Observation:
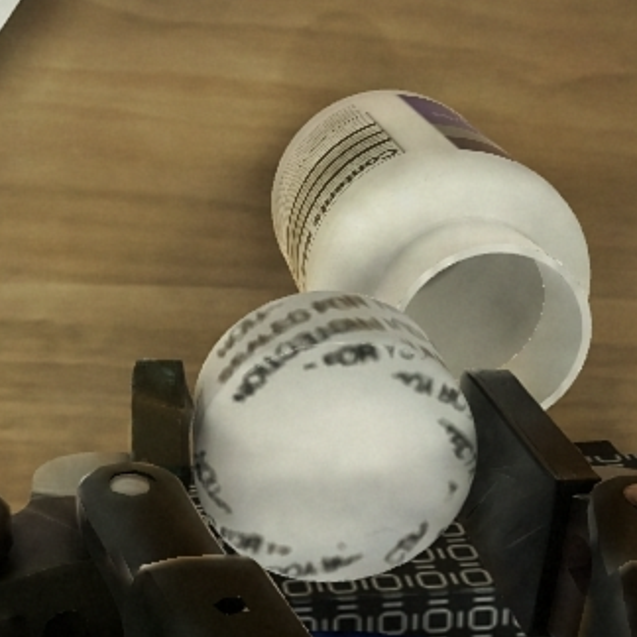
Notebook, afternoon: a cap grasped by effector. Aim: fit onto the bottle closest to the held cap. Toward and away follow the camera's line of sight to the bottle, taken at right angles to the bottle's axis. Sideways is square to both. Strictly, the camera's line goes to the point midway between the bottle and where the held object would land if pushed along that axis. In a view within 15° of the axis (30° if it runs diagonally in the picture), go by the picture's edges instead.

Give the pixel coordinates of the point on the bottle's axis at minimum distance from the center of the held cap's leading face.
x=501, y=358
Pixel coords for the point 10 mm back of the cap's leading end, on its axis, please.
x=331, y=440
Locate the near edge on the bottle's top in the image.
x=445, y=257
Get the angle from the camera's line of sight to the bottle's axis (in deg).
28.6
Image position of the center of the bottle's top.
x=488, y=341
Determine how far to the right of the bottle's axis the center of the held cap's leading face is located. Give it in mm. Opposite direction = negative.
-26.0
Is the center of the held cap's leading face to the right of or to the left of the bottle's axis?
Left
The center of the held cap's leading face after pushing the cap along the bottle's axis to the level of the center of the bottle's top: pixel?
x=313, y=387
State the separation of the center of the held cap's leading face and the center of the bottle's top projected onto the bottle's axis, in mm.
6.1
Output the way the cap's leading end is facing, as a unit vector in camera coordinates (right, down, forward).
[0.00, -0.43, 0.90]
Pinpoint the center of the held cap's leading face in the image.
x=319, y=405
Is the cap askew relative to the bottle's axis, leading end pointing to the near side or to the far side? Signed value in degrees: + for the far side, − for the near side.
-2.8
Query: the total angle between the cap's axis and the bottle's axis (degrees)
3.1
